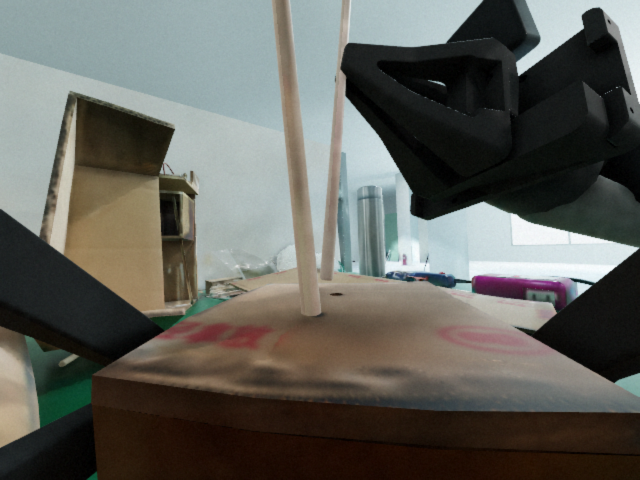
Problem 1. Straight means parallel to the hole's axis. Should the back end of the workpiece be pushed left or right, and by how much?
Left, 6°
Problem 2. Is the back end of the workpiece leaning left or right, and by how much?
Right, 6°
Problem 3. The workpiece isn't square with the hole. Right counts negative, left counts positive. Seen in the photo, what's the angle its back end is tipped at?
-6°
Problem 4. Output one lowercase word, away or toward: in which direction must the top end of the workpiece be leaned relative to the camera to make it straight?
toward
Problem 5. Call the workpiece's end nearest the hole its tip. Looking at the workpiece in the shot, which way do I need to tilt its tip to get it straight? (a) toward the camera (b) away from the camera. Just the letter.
b
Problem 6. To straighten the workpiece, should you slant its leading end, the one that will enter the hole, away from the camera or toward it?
away
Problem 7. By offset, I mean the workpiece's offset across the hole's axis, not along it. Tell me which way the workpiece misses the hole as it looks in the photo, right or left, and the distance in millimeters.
Left, 3.2 millimeters
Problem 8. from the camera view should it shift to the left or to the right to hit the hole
to the right
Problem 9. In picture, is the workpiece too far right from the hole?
No
